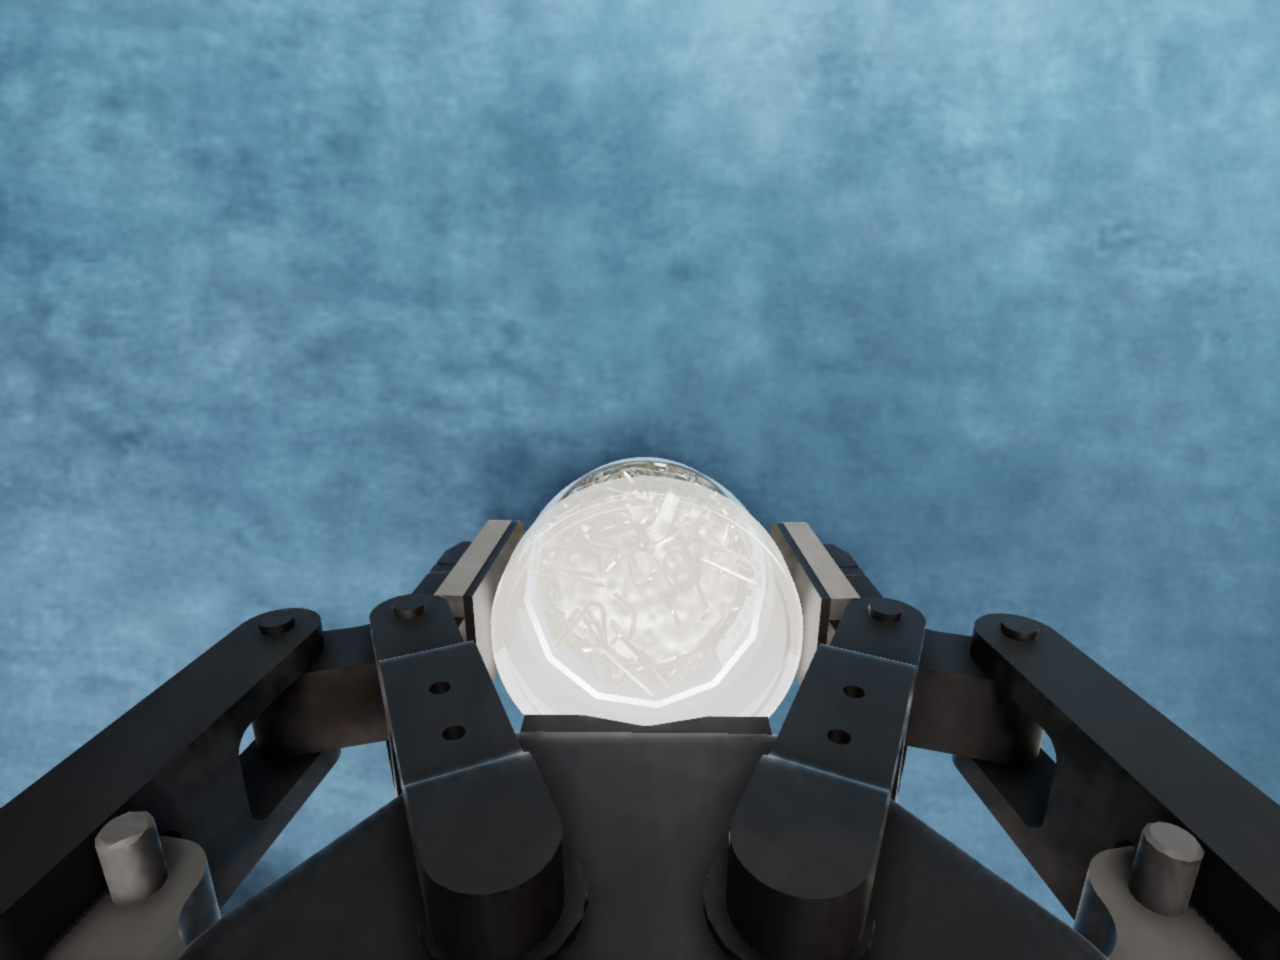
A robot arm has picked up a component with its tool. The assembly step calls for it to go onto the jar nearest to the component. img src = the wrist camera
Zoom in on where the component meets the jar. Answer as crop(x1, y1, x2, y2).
crop(410, 370, 980, 940)
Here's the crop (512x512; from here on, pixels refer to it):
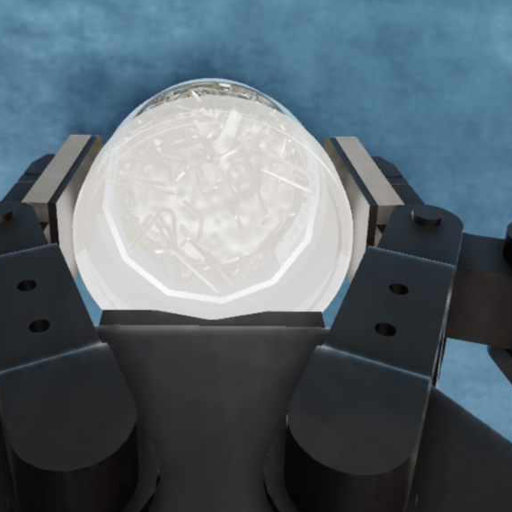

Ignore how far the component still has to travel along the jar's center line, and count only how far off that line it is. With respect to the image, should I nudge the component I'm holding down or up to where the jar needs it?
up

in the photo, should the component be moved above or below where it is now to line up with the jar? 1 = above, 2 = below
1

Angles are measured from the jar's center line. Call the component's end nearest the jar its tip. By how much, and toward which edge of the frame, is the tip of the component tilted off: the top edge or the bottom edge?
14.9° toward the top edge

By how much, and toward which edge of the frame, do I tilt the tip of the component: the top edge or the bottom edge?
14.9° toward the bottom edge
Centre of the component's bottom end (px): (212, 221)
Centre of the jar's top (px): (211, 196)
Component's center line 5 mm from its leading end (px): (212, 233)
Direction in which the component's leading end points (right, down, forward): [0.02, -0.31, 0.95]
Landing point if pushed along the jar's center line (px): (212, 209)
